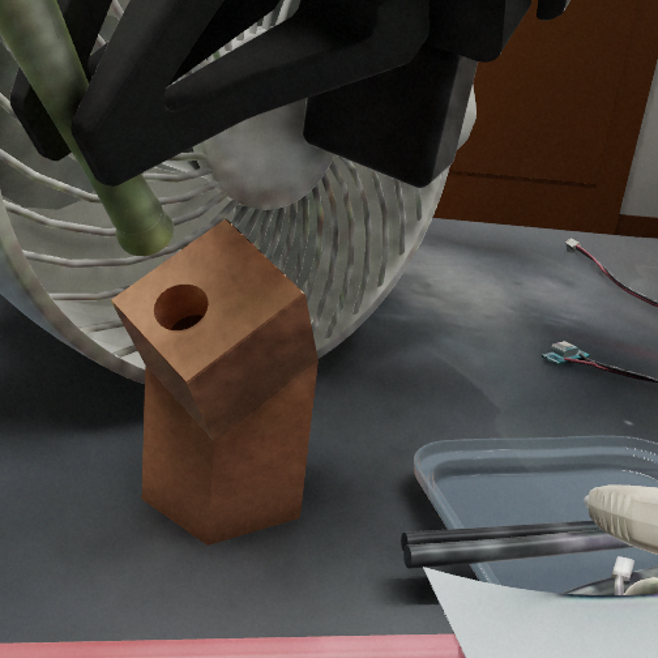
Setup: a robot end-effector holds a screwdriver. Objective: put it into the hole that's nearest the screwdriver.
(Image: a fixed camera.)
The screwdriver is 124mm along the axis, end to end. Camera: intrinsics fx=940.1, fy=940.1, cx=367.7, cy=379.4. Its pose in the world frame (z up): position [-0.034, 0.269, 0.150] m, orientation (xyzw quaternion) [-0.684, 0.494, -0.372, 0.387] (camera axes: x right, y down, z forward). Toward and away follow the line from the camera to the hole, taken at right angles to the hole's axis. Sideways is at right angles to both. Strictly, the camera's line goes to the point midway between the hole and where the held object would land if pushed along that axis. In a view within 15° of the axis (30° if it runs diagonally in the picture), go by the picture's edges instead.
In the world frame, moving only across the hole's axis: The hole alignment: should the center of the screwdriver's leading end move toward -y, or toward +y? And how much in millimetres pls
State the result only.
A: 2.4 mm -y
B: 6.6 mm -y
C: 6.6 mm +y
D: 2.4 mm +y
A

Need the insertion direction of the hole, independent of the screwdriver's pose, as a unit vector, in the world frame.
[0.62, 0.00, -0.78]

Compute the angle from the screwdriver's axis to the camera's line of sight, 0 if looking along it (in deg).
36

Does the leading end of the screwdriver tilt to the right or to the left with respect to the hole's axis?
Right

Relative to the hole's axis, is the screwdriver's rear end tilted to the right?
No

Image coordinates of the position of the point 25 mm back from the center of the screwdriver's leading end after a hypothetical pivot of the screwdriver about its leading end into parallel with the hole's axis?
(112, 150)

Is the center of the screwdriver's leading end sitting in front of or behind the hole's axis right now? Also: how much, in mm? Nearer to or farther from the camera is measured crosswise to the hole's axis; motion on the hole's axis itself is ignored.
3.2 mm behind

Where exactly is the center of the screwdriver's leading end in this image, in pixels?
(149, 236)

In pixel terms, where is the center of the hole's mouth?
(181, 307)

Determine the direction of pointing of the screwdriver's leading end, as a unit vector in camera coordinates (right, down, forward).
[0.07, 0.40, 0.91]

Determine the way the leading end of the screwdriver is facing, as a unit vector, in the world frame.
[0.68, -0.01, -0.74]

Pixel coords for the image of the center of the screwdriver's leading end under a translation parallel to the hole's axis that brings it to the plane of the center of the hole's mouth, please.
(174, 296)

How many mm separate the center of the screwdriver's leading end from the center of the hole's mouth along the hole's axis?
21.7 mm

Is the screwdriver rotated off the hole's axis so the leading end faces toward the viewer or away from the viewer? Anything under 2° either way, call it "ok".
Away

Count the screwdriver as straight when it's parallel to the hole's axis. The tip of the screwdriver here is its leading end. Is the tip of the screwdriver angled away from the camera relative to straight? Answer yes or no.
yes

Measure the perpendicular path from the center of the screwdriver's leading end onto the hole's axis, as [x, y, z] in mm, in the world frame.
[-1.7, -2.4, -1.4]
